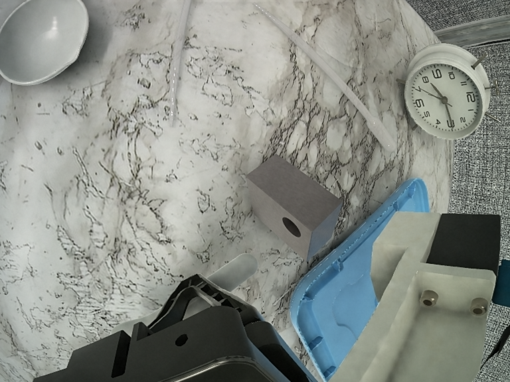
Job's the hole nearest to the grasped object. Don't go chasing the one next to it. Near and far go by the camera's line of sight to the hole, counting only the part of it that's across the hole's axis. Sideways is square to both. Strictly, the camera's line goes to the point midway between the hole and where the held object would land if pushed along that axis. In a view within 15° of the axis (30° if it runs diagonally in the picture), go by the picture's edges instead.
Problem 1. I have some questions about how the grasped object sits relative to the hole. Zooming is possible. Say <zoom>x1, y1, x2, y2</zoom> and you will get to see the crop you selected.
<zoom>190, 200, 320, 330</zoom>
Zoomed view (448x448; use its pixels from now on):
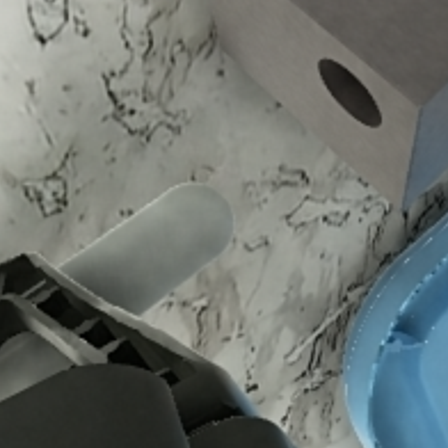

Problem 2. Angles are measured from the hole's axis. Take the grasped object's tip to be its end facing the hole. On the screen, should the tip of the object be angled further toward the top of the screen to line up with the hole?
Yes

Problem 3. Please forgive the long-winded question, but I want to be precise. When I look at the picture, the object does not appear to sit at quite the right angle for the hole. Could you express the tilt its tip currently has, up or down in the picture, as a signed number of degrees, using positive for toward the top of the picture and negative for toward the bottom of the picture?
-4°

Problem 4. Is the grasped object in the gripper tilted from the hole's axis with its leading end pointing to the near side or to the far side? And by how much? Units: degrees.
0°

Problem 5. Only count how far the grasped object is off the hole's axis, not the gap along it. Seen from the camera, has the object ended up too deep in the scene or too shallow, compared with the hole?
Too deep

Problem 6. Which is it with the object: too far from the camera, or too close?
Too far from the camera, 4.5 mm.

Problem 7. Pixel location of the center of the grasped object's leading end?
[226, 199]

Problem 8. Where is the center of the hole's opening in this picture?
[349, 93]

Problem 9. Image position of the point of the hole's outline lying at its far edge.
[338, 103]

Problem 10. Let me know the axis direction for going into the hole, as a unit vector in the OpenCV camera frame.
[0.75, -0.58, 0.33]

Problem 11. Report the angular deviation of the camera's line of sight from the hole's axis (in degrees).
70

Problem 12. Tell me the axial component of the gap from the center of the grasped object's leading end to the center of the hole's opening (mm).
26.7

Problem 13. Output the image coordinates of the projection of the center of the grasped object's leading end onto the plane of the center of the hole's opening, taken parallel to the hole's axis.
[341, 98]

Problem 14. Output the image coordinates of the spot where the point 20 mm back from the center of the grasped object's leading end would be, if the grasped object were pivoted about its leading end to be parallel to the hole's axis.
[132, 277]
